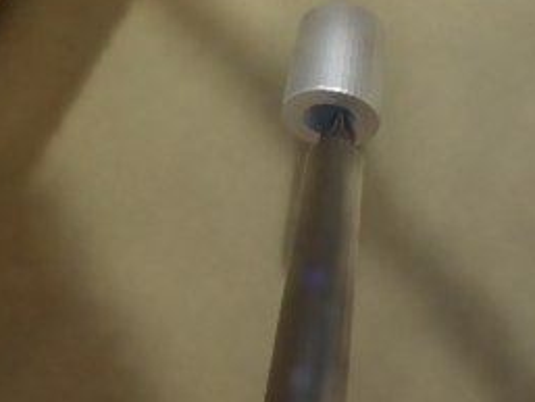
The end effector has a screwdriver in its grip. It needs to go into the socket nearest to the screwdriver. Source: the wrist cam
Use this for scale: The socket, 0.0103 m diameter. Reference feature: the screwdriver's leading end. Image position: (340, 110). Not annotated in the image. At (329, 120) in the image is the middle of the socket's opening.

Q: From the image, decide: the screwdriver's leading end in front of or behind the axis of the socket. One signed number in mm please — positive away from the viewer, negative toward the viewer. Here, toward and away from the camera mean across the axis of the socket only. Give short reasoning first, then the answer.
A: Leading end at (340, 110), socket at (329, 120)
Gap along the axis ≈ 0.2 mm
Pushed straight in, it lands at (341, 109)
Its miss has a component of 12.1 px toward the viewer
Scale that way ≈ 3.17 px/mm
Offset = 12.1 / 3.17 = 3.8 mm
So: -3.8

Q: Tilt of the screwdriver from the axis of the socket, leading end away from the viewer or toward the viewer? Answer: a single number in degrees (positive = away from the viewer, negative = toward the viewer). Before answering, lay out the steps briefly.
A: If it were straight, the screwdriver would be seen about 54° from end-on
It's seen about 44° from end-on
Its rear end leans 54 - 44 = 10° toward the viewer, so its leading end points away from the viewer
So: 10
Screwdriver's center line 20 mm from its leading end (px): (329, 201)
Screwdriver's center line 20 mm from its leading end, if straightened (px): (327, 215)
